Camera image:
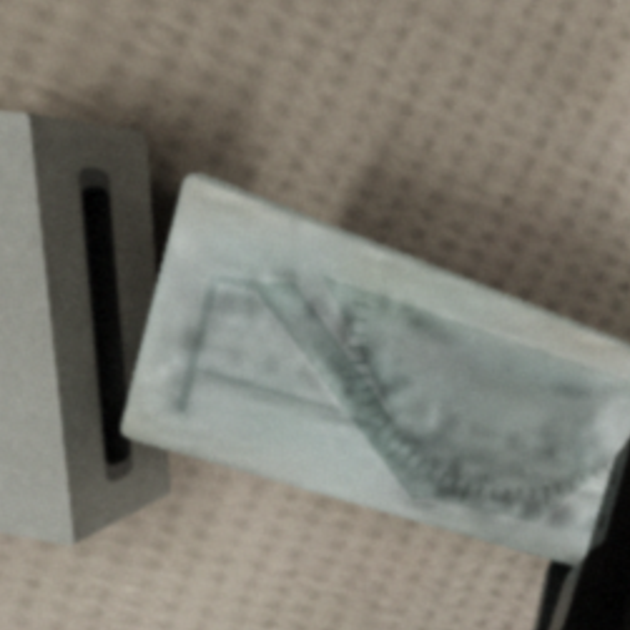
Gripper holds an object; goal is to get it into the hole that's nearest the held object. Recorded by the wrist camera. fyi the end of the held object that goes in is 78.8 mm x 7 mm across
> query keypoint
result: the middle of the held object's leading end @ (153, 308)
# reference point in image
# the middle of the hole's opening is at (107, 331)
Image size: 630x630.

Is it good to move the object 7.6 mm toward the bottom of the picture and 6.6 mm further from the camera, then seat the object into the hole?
Not yet. Swing the object's rear end 13.6° toward the top of the picture and 22.7° nearer to the camera, pivoting on its leading end. Roll it 3.7° clockwise, as seen from its rear end. Then make that move, and slide it straight in.
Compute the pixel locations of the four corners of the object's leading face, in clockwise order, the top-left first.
(181, 171), (195, 170), (129, 425), (114, 436)
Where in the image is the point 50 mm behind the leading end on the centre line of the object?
(340, 373)
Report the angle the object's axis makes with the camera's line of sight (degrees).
68.5°
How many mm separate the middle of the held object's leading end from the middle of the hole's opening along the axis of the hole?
19.7 mm
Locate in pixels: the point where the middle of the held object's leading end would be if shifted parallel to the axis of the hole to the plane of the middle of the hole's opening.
(89, 301)
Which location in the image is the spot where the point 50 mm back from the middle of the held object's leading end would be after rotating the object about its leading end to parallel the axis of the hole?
(325, 328)
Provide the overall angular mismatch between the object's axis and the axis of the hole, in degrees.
26.2°
